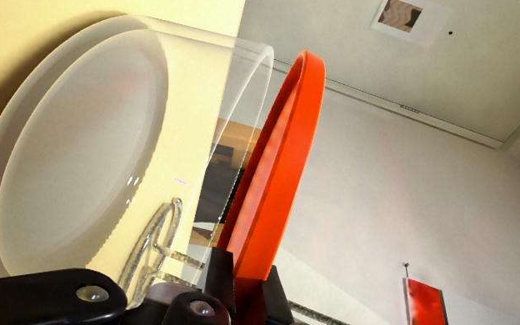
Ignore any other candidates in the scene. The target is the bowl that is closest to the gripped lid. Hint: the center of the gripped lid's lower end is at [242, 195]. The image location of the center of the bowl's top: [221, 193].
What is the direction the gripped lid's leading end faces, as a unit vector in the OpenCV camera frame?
[-0.93, -0.37, -0.05]
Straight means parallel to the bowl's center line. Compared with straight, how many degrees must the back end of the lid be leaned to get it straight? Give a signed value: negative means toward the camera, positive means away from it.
-5°
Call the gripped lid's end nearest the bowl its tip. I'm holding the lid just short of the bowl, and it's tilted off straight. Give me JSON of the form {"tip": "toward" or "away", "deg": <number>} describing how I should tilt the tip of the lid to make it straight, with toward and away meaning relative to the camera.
{"tip": "away", "deg": 5}
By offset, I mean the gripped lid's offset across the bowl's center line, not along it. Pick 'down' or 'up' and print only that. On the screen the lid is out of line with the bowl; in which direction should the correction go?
down
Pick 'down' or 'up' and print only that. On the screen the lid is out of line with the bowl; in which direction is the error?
up
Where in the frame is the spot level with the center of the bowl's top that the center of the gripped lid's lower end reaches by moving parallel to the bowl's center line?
[224, 188]
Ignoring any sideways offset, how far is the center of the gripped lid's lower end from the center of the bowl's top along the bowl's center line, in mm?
10.1 mm
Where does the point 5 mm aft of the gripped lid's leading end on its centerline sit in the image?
[251, 199]
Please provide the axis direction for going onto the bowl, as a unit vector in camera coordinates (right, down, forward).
[-0.93, -0.36, 0.04]
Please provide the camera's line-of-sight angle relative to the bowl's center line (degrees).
85 deg
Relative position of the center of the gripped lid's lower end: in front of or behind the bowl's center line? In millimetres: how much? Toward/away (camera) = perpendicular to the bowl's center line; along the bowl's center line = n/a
Can't tell exactly from this view: probably between 4.0 mm in front and 19.0 mm behind. A closer look or another angle would help.
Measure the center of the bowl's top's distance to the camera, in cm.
16.2 cm
